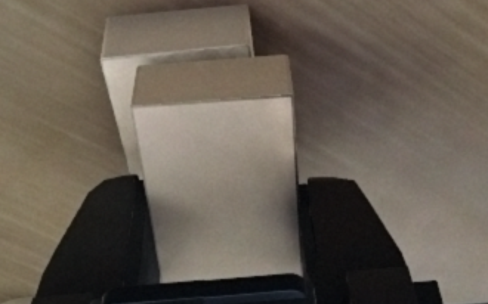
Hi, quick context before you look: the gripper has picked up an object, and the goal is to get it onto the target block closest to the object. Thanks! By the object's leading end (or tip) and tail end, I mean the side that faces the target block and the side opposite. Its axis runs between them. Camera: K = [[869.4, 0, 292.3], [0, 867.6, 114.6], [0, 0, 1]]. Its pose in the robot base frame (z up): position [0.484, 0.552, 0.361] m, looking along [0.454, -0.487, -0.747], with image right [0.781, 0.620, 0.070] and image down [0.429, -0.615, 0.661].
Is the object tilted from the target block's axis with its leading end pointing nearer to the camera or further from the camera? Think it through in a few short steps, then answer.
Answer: If it were straight, the object would be seen about 46° from end-on
It's seen about 38° from end-on
Its tail end leans 46 - 38 = 8° nearer to the camera, so its leading end points further from the camera
=> Further
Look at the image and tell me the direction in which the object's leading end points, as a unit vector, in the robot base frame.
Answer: [0.09, -0.11, -0.99]
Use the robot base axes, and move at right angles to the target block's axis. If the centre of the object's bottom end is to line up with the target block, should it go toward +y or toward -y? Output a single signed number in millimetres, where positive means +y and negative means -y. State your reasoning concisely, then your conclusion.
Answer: Move to the right ≈ -6.5 mm, along [0.82, 0.57, 0.00]
Move further from the camera ≈ 0.1 mm, along [0.57, -0.82, 0.00]
y: -6.5 × 0.57 + 0.1 × -0.82 = -3.8 mm
=> -3.8
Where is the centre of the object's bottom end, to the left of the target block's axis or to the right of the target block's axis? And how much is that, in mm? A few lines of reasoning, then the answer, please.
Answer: Leading end at (226, 180), target block at (195, 160)
Gap along the axis ≈ 6.5 mm
Pushed straight on, it lands at (225, 159)
Its miss has a component of 30.0 px to the right
Scale that way ≈ 4.58 px/mm
Offset = 30.0 / 4.58 = 6.6 mm
=> 6.6 mm right
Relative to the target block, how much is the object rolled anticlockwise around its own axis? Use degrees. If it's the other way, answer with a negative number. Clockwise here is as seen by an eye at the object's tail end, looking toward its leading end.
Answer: -1
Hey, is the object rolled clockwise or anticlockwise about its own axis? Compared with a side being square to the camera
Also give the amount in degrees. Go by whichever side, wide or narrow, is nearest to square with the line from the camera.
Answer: 5° anticlockwise
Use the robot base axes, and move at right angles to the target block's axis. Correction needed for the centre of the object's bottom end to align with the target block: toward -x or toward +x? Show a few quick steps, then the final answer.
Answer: Move to the right ≈ -6.5 mm, along [0.82, 0.57, 0.00]
Move further from the camera ≈ 0.1 mm, along [0.57, -0.82, 0.00]
x: -6.5 × 0.82 + 0.1 × 0.57 = -5.3 mm
=> -x
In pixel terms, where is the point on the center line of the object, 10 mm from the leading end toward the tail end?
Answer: (226, 210)
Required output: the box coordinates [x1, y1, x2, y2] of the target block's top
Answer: [98, 43, 274, 254]
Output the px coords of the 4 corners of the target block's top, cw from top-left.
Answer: (98, 57), (251, 43), (274, 242), (150, 254)
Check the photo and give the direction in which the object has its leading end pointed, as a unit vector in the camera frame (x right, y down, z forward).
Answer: [-0.07, -0.55, 0.83]
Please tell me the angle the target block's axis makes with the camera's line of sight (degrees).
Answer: 44
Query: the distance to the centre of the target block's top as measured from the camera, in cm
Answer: 19.2 cm
